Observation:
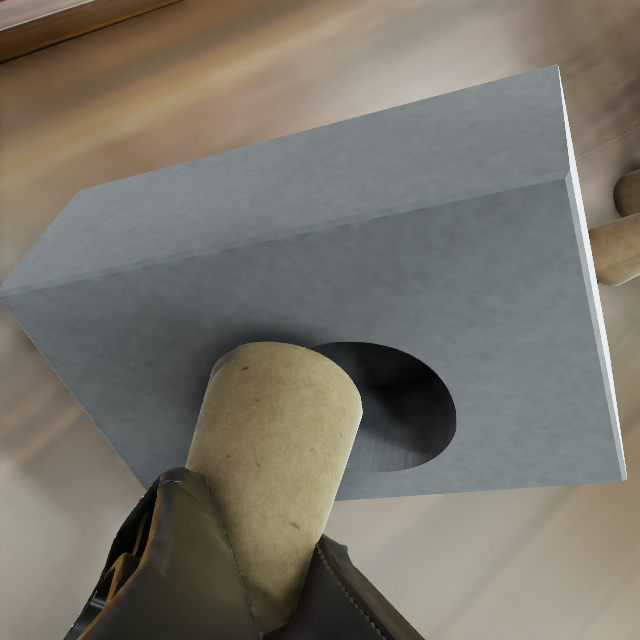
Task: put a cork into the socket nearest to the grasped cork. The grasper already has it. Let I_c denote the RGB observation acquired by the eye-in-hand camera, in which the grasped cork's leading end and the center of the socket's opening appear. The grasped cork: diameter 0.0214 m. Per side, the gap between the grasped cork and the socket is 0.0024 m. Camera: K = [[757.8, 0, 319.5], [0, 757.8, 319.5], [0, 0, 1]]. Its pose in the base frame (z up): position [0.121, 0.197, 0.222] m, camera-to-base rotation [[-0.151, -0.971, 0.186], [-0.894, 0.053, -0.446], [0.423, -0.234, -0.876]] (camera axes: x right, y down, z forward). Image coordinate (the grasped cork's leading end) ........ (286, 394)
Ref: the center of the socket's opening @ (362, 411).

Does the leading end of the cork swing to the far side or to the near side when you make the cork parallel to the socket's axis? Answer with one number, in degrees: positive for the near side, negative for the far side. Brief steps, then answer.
If it were straight, the cork would be seen about 48° from end-on
It's seen about 52° from end-on
Its rear end leans 52 - 48 = 4° to the far side, so its leading end points to the near side
So: -4
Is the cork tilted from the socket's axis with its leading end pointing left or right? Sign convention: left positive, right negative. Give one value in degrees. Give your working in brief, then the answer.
Leading end at (286, 394)
20 mm back along its center line: (248, 521)
If it were straight, that would be at (249, 515)
The difference has a component of 0.5 px left
At about 8.42 px/mm, that's 0.5 / 8.42 = 0.1 mm
Its rear end leans asin(0.1 / 20) = 0° that way
So: 0
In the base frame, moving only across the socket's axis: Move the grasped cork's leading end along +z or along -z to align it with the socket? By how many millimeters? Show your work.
Move right ≈ 10.8 mm, along [-0.39, -0.84, 0.38]
Move to the far side ≈ 1.4 mm, along [-0.56, -0.12, -0.82]
z: 10.8 × 0.38 + 1.4 × -0.82 = 3.0 mm
So: +z, 3.0 mm
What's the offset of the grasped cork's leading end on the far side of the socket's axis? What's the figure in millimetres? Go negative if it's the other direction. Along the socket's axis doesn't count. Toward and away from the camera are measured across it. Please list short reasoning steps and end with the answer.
Leading end at (286, 394), socket at (362, 411)
Gap along the axis ≈ 1.7 mm
Pushed straight in, it lands at (289, 385)
Its miss has a component of 6.7 px to the near side
Scale that way ≈ 4.86 px/mm
Offset = 6.7 / 4.86 = 1.4 mm
So: -1.4
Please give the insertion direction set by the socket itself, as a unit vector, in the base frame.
[0.73, -0.53, -0.42]
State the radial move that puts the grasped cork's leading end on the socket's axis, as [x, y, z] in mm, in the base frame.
[-5.0, -9.2, 3.0]
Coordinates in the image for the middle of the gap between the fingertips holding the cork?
(230, 543)
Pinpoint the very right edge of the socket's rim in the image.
(455, 435)
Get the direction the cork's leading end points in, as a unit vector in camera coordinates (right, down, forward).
[0.20, -0.69, 0.69]
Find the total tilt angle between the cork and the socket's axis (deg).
4°
